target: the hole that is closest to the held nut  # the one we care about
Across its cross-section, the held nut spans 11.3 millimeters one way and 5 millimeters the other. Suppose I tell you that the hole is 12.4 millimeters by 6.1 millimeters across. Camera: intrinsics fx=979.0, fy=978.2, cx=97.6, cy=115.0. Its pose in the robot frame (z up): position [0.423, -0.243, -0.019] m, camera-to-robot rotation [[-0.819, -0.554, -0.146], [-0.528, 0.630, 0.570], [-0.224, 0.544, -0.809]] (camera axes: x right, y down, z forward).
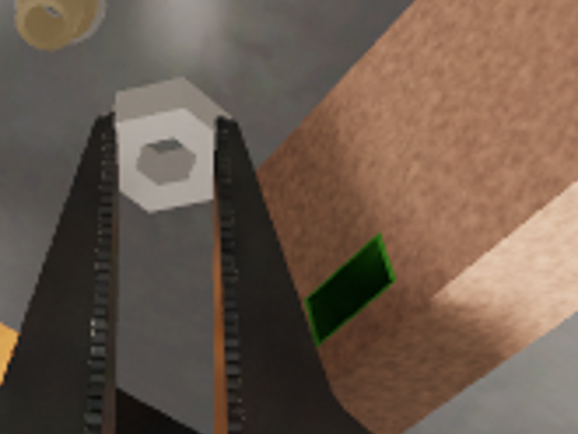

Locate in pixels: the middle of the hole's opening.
(347, 290)
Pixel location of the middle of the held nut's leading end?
(213, 182)
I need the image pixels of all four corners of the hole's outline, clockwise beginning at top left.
(307, 298), (376, 237), (391, 281), (319, 342)
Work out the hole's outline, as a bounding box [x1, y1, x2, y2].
[307, 237, 391, 342]
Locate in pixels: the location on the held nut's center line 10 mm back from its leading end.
(139, 125)
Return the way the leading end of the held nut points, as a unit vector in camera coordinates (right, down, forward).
[0.74, 0.57, 0.36]
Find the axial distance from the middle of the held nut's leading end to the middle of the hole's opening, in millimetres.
23.3 mm
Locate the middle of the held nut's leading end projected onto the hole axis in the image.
(171, 230)
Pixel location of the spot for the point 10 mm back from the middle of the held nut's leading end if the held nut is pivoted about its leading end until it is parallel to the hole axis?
(125, 150)
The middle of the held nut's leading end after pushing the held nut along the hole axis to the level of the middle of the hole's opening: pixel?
(392, 248)
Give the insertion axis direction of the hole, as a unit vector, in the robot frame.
[-0.95, -0.04, -0.31]
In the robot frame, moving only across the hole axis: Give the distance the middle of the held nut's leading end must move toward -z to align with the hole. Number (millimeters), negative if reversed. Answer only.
-0.3
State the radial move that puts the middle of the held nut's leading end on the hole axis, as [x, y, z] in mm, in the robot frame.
[-0.4, 7.7, 0.3]
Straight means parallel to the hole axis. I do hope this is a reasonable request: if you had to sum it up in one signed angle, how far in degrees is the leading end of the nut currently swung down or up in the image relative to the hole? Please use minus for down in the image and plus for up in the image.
-15.4°
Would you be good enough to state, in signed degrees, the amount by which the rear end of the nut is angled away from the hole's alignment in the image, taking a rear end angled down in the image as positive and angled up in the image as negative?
-15.4°
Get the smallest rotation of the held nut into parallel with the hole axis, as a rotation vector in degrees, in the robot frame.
[-3, -9, 12]
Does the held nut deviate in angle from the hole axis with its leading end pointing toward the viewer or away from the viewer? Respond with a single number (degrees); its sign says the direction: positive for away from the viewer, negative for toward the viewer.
1.6
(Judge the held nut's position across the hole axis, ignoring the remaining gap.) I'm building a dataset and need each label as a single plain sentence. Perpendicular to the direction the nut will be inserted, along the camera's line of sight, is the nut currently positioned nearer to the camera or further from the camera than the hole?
It is positioned nearer to the camera.
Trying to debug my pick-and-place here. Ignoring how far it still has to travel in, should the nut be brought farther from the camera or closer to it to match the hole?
Farther
